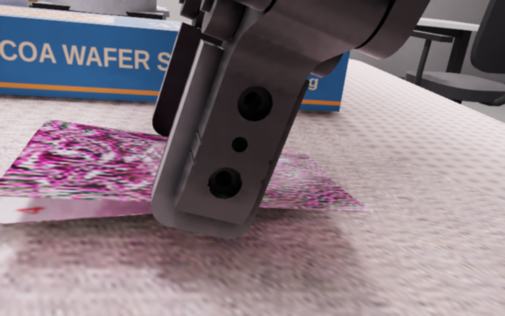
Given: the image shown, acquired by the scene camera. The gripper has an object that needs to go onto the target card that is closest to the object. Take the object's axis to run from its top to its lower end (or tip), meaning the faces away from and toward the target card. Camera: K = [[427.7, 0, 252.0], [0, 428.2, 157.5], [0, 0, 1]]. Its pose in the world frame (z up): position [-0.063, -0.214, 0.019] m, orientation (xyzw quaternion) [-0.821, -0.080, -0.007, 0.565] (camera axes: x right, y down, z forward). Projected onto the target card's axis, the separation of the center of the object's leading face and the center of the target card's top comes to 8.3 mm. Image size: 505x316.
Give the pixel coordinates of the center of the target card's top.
(160, 169)

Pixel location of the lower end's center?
(191, 169)

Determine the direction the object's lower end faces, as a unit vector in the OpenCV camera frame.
[-0.18, 0.94, 0.28]

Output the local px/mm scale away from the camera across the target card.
1.2

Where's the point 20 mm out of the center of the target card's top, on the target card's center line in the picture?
(162, 110)

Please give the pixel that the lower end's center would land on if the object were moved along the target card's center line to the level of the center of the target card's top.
(189, 195)

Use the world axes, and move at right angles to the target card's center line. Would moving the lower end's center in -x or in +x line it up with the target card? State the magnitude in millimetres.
13.7 mm -x

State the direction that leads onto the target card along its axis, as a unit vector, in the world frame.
[0.00, 0.00, -1.00]

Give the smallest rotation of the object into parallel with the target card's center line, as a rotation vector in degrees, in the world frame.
[5, -4, 0]

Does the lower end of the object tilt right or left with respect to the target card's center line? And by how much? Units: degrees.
5 degrees left

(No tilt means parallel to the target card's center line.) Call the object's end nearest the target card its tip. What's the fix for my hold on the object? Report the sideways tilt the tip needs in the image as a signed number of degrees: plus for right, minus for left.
5°

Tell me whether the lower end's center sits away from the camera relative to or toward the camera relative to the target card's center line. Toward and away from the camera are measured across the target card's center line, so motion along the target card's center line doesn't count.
toward

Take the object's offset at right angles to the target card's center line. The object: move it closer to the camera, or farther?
Farther

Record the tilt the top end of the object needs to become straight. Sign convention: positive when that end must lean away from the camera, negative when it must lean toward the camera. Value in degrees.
-4°

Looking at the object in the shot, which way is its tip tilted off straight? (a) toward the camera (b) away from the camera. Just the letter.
a
